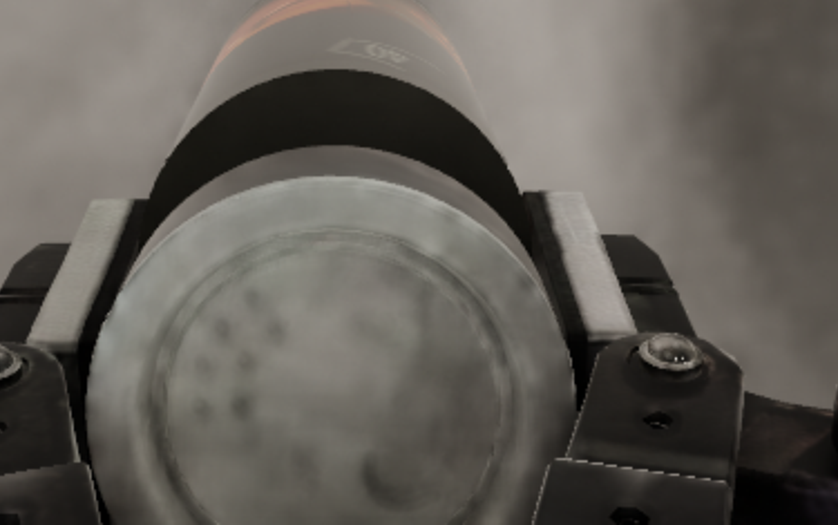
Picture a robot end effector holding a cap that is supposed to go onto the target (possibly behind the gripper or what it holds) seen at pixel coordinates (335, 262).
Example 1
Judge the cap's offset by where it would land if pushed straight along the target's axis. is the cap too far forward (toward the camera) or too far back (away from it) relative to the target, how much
too far back, 3 mm
